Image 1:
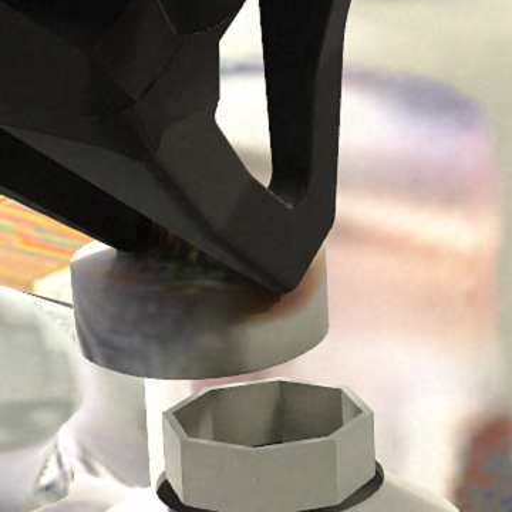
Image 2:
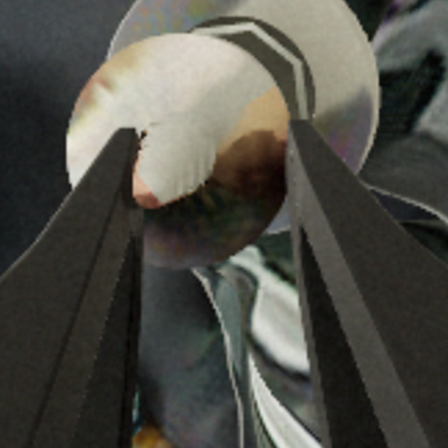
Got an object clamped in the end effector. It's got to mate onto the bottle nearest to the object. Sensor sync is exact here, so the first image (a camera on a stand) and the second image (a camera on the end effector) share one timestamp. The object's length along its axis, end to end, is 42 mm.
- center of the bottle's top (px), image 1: (267, 411)
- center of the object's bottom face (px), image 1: (203, 337)
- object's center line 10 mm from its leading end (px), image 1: (199, 272)
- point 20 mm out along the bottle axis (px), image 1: (261, 283)
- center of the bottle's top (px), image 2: (230, 101)
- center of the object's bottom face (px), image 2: (187, 137)
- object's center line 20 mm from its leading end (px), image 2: (173, 157)
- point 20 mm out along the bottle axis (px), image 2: (223, 110)
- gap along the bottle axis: 12.3 mm
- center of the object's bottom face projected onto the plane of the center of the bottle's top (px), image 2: (195, 129)
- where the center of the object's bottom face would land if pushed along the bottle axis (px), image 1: (207, 415)
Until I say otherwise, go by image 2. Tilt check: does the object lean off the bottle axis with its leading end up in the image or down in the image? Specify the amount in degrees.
2° up
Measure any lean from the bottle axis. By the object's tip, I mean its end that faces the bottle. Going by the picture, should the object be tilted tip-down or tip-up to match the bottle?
tip-down
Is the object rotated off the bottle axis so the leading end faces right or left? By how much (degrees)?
0°
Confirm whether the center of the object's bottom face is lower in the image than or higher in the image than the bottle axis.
lower
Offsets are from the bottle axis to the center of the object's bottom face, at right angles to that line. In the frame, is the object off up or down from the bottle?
down
